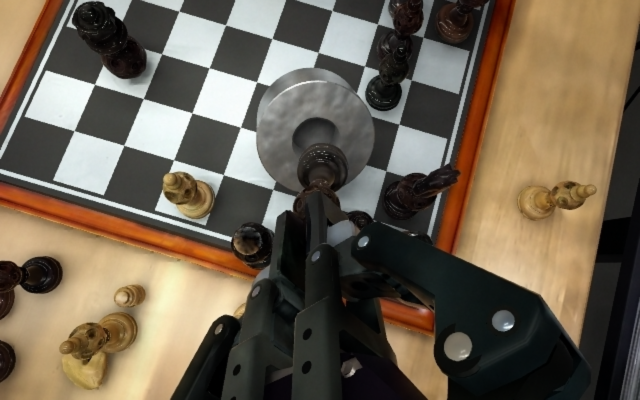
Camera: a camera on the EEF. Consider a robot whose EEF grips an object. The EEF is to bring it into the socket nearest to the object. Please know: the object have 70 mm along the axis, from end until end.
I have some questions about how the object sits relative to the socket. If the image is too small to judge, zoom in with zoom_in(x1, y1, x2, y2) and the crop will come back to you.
zoom_in(260, 80, 370, 190)
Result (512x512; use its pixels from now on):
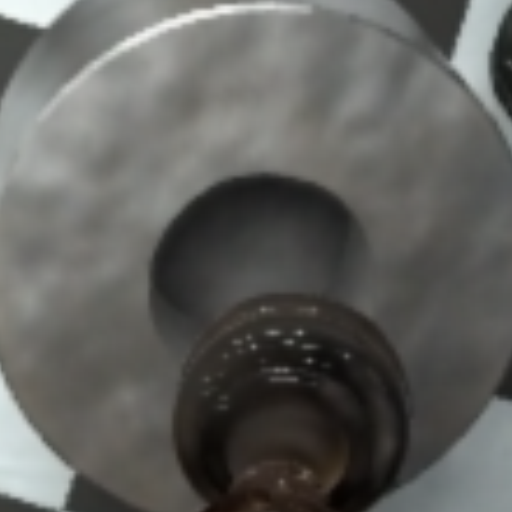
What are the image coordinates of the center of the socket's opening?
[264, 287]
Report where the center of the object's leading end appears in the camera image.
[294, 401]
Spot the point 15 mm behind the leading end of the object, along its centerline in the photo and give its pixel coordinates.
[288, 459]
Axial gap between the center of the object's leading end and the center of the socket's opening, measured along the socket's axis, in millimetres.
28.6 mm
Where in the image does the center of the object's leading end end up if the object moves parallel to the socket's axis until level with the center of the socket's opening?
[265, 313]
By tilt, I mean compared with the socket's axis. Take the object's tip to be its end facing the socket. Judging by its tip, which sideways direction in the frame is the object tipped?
Right
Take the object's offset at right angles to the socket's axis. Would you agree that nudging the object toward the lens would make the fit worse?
No
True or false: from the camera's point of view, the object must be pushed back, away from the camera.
False
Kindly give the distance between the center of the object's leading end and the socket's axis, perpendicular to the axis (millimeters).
3.6 mm
